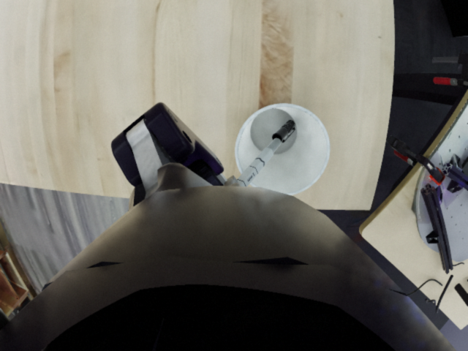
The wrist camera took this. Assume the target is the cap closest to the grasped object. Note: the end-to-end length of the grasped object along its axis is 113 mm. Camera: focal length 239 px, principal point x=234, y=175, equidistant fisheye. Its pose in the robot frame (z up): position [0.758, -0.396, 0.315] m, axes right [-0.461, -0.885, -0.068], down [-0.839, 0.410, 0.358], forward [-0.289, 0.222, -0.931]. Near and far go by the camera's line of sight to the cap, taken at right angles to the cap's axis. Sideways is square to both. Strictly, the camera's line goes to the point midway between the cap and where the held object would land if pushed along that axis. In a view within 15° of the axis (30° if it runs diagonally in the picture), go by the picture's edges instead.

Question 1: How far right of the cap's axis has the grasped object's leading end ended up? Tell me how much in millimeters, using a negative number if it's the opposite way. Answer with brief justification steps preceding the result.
Leading end at x=277, y=141, cap at x=276, y=138
Gap along the axis ≈ 9.6 mm
Pushed straight in, it lands at x=280, y=138
Its miss has a component of 2.6 px right
Scale that way ≈ 0.91 px/mm
Offset = 2.6 / 0.91 = 2.9 mm
So: 2.9

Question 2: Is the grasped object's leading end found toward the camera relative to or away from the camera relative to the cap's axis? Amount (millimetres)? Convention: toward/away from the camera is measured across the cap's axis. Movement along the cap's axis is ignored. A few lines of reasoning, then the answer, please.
Leading end at x=277, y=141, cap at x=276, y=138
Gap along the axis ≈ 9.6 mm
Pushed straight in, it lands at x=280, y=138
Its miss has a component of 2.6 px toward the camera
Scale that way ≈ 0.74 px/mm
Offset = 2.6 / 0.74 = 3.5 mm
So: toward, 3.5 mm

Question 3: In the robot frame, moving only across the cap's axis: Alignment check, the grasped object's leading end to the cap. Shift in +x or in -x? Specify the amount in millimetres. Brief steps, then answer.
Move right ≈ -2.8 mm, along [-0.91, -0.36, 0.23]
Move away from the camera ≈ 3.5 mm, along [-0.42, 0.77, -0.48]
x: -2.8 × -0.91 + 3.5 × -0.42 = 1.1 mm
So: +x, 1.1 mm

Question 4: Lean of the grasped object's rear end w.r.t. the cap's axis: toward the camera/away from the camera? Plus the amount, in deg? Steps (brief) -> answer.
If it were straight, the grasped object would be seen about 35° from end-on
It's seen about 31° from end-on
Its rear end leans 35 - 31 = 4° toward the camera, so its leading end points away from the camera
So: toward, 4°

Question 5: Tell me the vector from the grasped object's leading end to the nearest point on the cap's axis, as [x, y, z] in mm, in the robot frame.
[1.1, 3.7, -2.3]

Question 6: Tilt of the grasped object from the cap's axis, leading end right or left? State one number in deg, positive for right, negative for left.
-2

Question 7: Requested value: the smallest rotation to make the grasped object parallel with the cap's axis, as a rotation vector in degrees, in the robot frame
[-4, 0, 0]

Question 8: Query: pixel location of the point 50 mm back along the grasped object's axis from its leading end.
x=258, y=163

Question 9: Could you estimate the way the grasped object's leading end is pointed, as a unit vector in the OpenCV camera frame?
[0.48, -0.50, 0.72]

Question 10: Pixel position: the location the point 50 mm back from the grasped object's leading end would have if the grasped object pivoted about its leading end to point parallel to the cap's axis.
x=255, y=164
